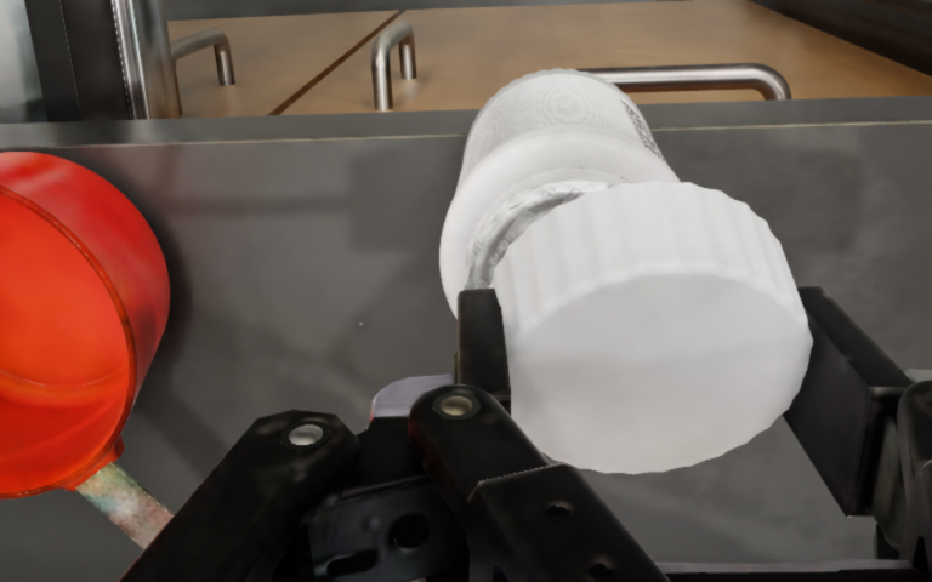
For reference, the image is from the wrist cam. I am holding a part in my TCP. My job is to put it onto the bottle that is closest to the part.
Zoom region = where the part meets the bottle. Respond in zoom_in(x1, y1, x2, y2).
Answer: zoom_in(320, 0, 850, 530)
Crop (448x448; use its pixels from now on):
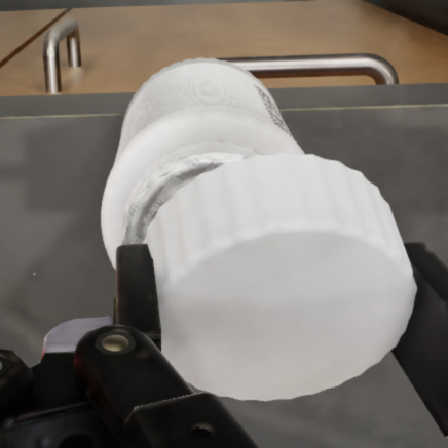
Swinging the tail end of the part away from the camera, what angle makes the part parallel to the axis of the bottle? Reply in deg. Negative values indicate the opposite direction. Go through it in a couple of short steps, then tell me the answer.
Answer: If it were straight, the part would be seen about 23° from end-on
It's seen about 45° from end-on
Its tail end leans 45 - 23 = 22° farther from the camera, so its leading end points closer to the camera
Answer: -22
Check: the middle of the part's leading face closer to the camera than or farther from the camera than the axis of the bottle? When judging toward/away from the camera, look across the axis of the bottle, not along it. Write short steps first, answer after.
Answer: Leading end at x=265, y=252, bottle at x=214, y=243
Gap along the axis ≈ 12.5 mm
Pushed straight on, it lands at x=259, y=231
Its miss has a component of 2.7 px closer to the camera
Scale that way ≈ 4.25 px/mm
Offset = 2.7 / 4.25 = 0.6 mm
Answer: Closer
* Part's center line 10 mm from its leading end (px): x=274, y=288
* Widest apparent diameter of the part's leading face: 256 px
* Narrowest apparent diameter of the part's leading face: 178 px
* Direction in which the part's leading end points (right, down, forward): [-0.04, -0.68, 0.73]
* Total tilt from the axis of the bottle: 23 degrees
